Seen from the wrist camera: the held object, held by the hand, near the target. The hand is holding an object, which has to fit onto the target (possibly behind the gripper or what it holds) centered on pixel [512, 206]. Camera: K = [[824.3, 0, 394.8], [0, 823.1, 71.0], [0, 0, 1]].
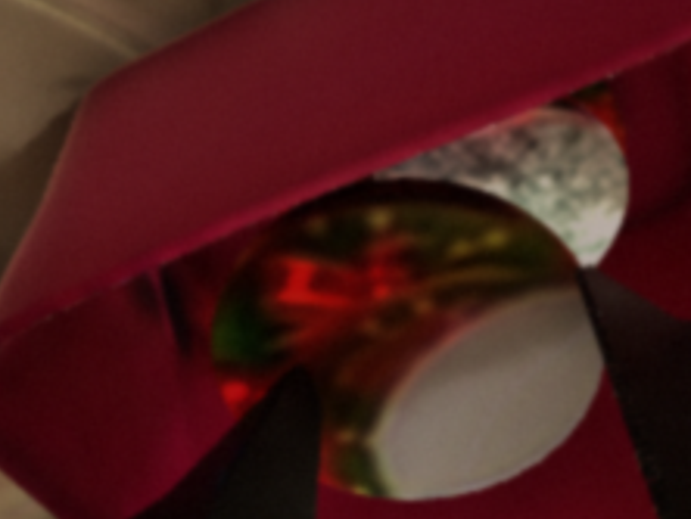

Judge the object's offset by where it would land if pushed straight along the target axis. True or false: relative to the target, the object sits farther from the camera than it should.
False
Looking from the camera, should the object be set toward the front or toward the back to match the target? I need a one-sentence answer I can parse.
It should be set toward the back.
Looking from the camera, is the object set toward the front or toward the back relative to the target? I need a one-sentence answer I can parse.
It is set toward the front.
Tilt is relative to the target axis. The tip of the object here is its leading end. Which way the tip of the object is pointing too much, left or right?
It points too much to the right.
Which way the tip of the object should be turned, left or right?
It should be turned to the left.
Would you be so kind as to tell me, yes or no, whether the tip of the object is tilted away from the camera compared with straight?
Yes
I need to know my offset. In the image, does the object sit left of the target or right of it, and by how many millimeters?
Left of it, 23 mm
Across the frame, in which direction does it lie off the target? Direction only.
left
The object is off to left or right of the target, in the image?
Left
